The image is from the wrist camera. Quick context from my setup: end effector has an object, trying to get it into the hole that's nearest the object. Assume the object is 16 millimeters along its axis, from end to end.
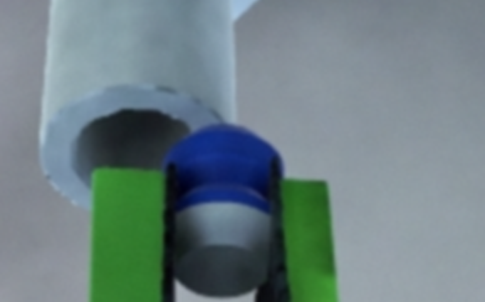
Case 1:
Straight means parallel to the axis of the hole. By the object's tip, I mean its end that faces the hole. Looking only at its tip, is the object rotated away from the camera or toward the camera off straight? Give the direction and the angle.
Toward the camera, 4°
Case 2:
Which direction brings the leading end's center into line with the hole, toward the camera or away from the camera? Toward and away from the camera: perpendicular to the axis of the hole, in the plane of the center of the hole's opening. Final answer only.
Away
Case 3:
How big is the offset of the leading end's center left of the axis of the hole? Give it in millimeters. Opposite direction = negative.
-9.4
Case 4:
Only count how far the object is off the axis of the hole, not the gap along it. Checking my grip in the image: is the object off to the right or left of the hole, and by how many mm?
Right, 9.4 mm
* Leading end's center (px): (223, 152)
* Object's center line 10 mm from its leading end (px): (222, 225)
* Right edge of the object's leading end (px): (277, 153)
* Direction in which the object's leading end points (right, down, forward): [-0.03, -0.75, 0.66]
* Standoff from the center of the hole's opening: 4.5 mm
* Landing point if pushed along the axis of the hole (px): (223, 122)
